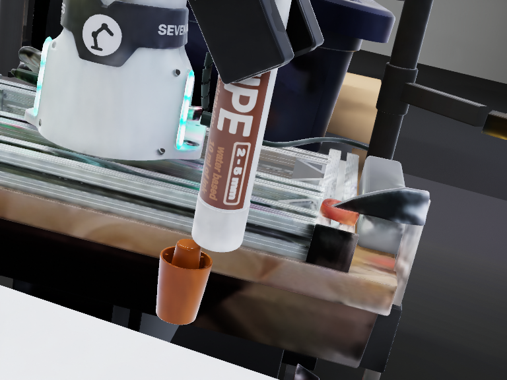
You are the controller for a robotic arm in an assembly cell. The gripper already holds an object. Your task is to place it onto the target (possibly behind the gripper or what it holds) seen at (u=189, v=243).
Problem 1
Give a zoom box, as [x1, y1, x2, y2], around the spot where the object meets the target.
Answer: [150, 150, 290, 290]
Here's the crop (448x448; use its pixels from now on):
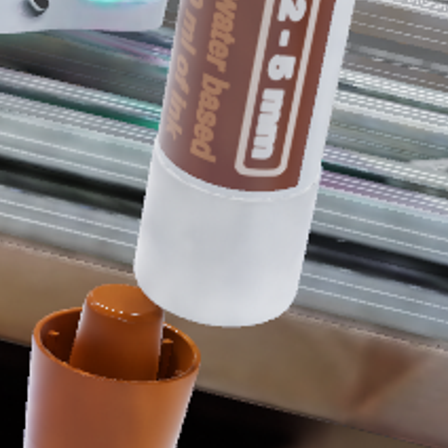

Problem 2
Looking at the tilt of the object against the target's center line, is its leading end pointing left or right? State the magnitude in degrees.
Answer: 1° right

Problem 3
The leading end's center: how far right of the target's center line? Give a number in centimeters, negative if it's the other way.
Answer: 0.91

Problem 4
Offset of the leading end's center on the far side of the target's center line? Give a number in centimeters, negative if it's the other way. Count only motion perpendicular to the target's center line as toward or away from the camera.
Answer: -0.04

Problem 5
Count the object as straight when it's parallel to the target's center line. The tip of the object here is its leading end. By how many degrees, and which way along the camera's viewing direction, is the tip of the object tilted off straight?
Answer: 11° away from the camera

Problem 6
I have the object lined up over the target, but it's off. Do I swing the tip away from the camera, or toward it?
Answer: Toward the camera.

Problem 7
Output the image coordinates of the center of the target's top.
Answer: [126, 298]

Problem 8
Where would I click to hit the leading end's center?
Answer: [215, 279]

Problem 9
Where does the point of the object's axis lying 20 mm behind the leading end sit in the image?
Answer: [244, 123]

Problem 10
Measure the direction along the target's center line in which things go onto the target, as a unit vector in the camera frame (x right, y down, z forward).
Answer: [-0.20, 0.93, 0.32]

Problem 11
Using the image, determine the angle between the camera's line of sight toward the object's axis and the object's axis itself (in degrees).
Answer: 56

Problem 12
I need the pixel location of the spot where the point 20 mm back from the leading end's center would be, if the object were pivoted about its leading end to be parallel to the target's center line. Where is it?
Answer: [249, 109]
